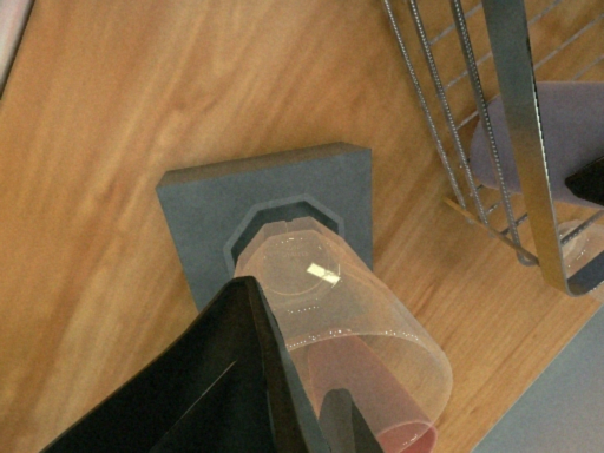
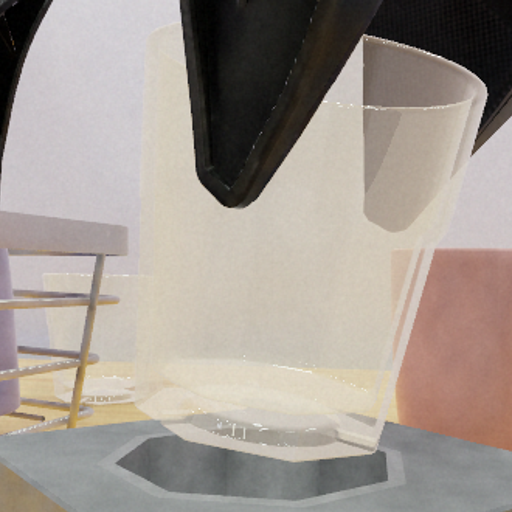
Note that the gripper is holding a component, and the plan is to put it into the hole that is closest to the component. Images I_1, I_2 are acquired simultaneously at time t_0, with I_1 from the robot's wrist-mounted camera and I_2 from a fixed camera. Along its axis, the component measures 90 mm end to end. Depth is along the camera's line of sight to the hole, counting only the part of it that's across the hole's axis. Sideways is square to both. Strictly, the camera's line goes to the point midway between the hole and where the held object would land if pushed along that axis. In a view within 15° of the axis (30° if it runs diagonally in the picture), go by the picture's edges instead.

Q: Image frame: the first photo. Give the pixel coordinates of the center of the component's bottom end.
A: (293, 264)
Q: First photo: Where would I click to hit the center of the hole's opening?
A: (289, 255)
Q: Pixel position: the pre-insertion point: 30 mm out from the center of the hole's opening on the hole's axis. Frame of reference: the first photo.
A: (303, 281)
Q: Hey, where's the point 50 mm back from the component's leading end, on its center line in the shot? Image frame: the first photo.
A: (310, 327)
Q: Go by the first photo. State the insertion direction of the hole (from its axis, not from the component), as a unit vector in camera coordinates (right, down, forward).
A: [-0.30, -0.37, 0.88]
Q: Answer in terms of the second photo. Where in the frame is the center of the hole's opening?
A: (256, 457)
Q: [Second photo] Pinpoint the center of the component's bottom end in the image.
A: (260, 418)
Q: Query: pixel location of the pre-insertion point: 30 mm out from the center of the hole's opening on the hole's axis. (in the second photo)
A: (259, 347)
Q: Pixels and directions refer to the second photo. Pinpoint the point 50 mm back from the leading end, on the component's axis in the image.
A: (289, 232)
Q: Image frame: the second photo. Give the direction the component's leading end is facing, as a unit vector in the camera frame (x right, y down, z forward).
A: [-0.16, 0.98, 0.16]
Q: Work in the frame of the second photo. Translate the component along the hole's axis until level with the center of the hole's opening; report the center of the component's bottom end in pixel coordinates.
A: (259, 457)
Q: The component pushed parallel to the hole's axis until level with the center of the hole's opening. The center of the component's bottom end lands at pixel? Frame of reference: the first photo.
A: (289, 256)
